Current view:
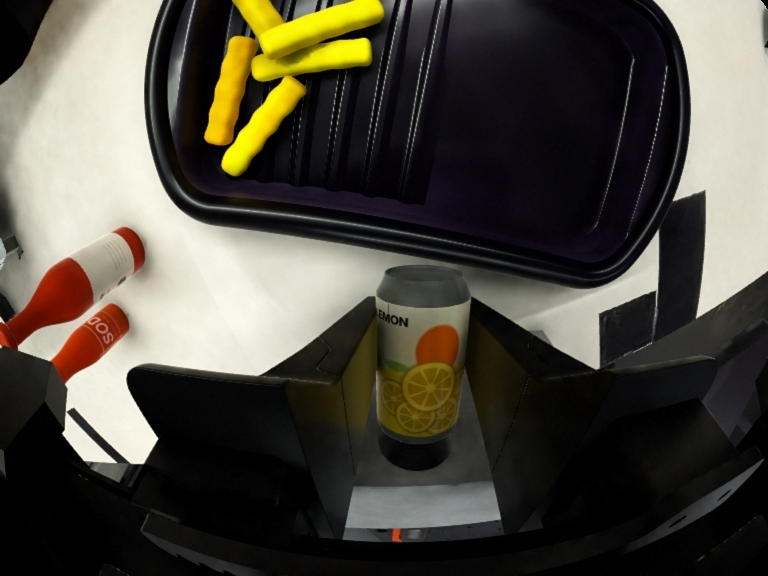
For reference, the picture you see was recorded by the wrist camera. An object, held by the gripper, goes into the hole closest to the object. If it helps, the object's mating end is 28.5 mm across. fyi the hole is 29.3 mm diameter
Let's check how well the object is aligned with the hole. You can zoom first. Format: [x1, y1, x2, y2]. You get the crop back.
[190, 210, 540, 560]
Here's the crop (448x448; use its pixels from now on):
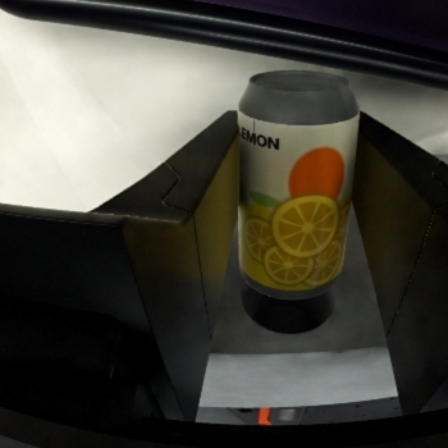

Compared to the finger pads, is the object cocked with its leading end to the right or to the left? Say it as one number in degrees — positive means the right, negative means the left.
0

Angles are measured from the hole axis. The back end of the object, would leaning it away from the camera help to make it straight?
No

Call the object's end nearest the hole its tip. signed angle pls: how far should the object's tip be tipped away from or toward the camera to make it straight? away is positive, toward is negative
+12°

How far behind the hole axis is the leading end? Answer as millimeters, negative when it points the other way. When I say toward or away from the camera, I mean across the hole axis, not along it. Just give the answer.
-1.8
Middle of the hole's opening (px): (289, 293)
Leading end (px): (290, 268)
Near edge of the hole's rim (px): (283, 333)
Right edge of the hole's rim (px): (337, 297)
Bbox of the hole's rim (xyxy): [240, 258, 336, 333]
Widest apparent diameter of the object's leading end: 101 px
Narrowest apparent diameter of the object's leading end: 61 px
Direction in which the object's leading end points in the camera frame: [0.00, 0.97, 0.25]
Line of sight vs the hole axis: 37°
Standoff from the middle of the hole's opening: 14.5 mm
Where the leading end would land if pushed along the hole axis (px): (287, 298)
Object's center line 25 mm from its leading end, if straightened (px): (297, 201)
